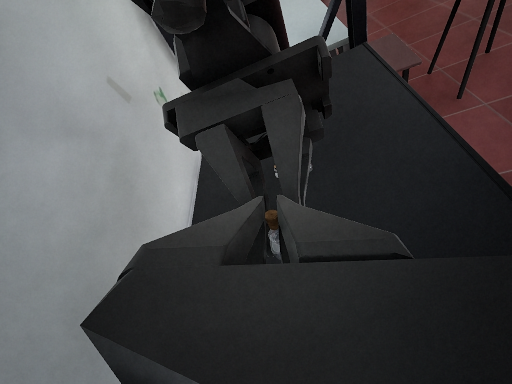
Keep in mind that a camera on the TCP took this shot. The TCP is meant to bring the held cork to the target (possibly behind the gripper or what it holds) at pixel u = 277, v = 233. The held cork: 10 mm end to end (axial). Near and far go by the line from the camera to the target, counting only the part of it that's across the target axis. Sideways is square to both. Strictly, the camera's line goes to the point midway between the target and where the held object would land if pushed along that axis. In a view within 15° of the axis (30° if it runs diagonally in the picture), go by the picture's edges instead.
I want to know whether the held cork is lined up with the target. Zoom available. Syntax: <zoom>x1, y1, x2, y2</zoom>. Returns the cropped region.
<zoom>210, 170, 310, 270</zoom>
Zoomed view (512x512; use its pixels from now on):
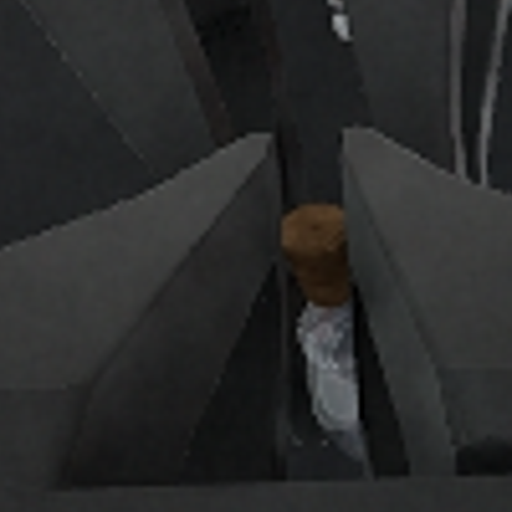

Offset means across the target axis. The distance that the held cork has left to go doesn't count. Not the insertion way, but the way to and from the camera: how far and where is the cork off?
2.9 mm too far from the camera

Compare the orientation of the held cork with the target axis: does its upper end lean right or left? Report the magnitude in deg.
Right, 10.7°

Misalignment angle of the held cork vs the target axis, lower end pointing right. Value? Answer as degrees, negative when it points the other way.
-10.7

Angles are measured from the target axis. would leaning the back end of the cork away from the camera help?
no
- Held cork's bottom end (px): [333, 293]
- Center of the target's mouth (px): [344, 322]
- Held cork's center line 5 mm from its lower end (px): [322, 260]
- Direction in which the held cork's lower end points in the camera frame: [0.28, 0.76, 0.58]
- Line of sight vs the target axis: 32.5°
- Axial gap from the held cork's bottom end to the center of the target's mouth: 1.1 mm
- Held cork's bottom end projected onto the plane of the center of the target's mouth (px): [337, 298]
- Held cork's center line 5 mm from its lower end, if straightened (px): [318, 270]
